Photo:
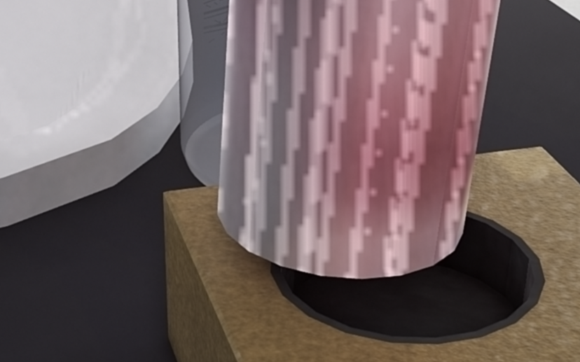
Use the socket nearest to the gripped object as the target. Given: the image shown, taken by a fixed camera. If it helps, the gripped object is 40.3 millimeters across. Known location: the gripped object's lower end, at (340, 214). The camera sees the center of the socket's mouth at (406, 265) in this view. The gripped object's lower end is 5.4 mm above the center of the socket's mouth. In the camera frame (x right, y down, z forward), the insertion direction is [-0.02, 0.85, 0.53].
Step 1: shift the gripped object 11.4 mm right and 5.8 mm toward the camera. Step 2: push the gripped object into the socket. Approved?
Not yet. Swing the gripped object's top 3° left, pivoting on its bottom. Then make that move, and slide it straight in.

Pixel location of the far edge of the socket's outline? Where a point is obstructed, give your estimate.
(407, 204)

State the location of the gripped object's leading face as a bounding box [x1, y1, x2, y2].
[219, 160, 461, 278]

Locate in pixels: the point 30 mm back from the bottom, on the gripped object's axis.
(358, 43)

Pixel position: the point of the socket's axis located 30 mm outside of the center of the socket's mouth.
(420, 96)

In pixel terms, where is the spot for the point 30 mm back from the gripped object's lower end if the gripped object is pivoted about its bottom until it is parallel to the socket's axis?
(348, 44)

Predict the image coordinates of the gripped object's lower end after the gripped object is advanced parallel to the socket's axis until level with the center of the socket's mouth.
(338, 242)
